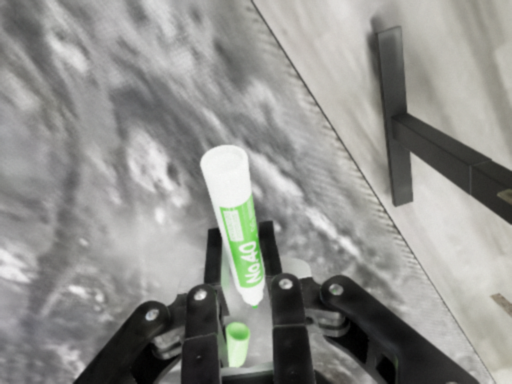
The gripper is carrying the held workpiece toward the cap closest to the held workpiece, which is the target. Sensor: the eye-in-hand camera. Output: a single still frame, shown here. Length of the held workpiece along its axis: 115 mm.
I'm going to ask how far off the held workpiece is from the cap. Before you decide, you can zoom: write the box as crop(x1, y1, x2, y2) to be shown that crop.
crop(200, 250, 330, 380)
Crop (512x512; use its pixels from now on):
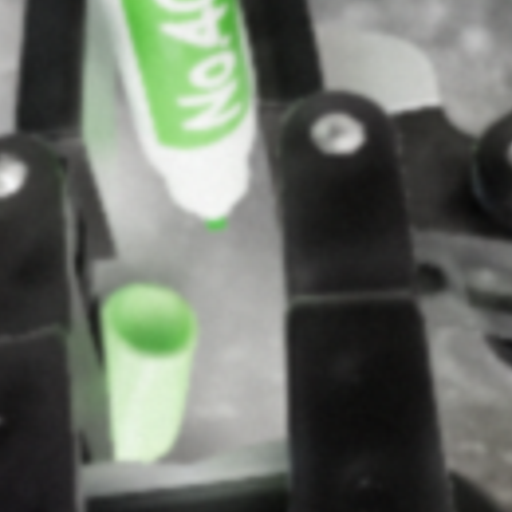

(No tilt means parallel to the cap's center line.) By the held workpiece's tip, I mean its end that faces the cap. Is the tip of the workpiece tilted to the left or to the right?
The tip is tilted to the right.

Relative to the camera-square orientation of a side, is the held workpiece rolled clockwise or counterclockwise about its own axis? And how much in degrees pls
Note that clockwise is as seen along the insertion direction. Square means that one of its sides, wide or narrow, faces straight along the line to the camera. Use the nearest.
Clockwise, 8°

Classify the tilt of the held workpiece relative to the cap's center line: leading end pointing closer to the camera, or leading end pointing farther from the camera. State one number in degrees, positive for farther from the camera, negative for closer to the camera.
23

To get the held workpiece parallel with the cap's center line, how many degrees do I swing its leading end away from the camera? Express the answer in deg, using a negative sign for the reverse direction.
-23

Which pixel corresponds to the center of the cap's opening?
(151, 319)

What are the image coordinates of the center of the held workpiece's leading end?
(216, 221)

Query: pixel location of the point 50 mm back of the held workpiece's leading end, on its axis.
(176, 34)

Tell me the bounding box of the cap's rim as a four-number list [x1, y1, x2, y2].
[112, 288, 190, 352]

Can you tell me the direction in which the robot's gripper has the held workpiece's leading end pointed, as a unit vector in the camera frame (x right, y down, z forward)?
[0.10, 0.70, 0.70]

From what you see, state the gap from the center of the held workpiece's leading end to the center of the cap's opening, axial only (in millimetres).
23.2 mm

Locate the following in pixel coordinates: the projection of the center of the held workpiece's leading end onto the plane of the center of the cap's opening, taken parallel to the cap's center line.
(183, 328)

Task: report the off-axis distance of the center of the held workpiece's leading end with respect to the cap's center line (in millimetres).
5.4 mm
